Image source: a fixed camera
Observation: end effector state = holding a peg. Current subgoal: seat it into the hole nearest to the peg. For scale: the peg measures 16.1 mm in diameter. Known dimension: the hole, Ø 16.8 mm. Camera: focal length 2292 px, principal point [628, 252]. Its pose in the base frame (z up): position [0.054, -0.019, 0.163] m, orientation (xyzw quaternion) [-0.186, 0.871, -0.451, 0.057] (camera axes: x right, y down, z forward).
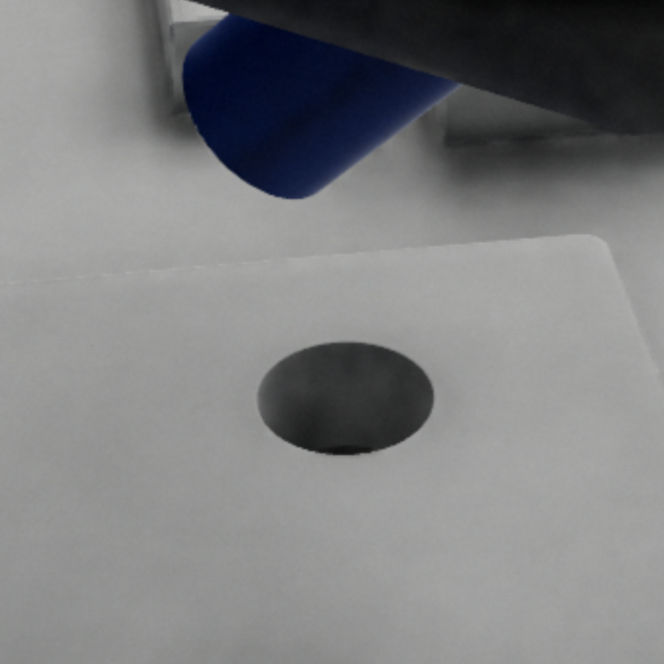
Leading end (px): [256, 118]
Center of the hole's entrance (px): [345, 396]
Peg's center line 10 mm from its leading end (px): [333, 57]
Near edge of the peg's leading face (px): [241, 184]
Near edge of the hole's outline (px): [347, 454]
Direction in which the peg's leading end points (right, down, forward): [-0.72, 0.47, 0.52]
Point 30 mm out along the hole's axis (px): [344, 136]
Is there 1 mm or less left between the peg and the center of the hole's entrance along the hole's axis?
No
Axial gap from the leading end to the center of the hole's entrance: 37 mm
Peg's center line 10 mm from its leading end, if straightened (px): [253, 14]
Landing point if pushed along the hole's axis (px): [266, 451]
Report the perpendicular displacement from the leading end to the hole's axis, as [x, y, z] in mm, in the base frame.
[-2.8, -10.4, 0.0]
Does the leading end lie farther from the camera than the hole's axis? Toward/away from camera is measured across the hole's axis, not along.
No
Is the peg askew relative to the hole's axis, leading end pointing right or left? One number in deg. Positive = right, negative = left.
-40
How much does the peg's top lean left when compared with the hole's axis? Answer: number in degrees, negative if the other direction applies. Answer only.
-40
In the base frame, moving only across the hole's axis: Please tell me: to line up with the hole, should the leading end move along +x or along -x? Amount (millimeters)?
3 mm -x
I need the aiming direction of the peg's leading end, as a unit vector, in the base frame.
[0.67, 0.12, -0.73]
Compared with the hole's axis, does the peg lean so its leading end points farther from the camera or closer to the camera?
Farther
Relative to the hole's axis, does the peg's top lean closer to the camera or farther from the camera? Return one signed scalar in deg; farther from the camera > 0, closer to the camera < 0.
-17
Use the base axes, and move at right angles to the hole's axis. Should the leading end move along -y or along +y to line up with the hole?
-y
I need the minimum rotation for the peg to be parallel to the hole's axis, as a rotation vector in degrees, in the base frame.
[-7, 42, 0]
